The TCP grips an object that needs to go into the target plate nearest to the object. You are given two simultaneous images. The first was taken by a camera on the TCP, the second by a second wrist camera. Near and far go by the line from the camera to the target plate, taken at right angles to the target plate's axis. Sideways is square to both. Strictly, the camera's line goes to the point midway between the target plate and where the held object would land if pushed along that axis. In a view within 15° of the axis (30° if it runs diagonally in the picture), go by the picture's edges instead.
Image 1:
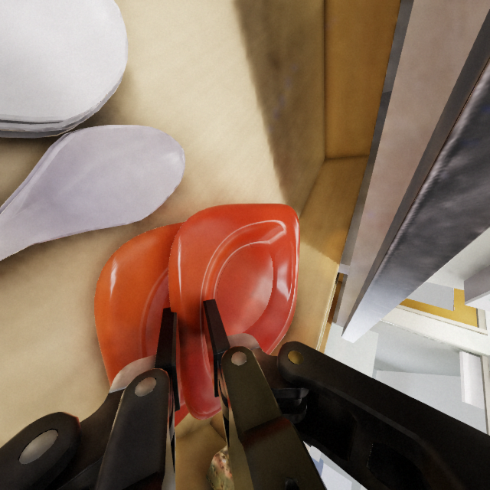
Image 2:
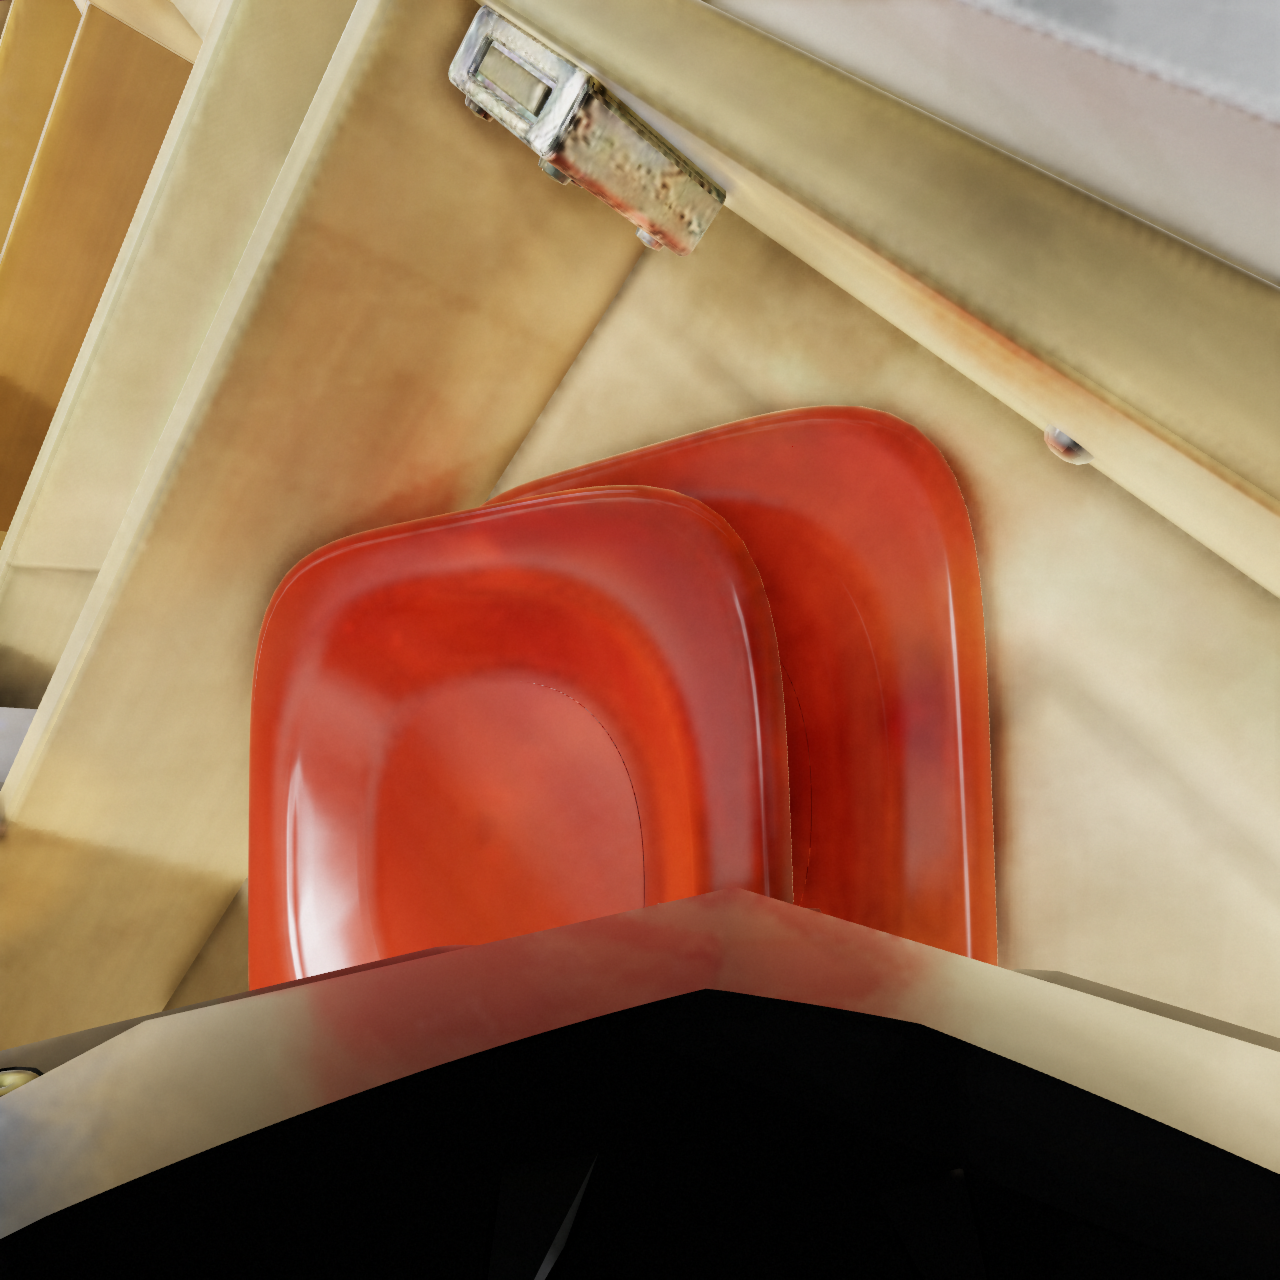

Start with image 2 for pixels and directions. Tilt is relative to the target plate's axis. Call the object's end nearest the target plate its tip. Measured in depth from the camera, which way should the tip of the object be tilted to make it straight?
Toward the camera

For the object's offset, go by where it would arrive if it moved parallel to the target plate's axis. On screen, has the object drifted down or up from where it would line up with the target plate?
Down

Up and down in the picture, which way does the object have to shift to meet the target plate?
Up

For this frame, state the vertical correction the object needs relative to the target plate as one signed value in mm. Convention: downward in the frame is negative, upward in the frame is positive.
+12 mm

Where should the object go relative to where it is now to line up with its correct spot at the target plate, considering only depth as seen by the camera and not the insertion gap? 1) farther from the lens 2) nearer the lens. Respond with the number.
2

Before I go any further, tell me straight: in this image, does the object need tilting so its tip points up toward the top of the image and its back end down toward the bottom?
No
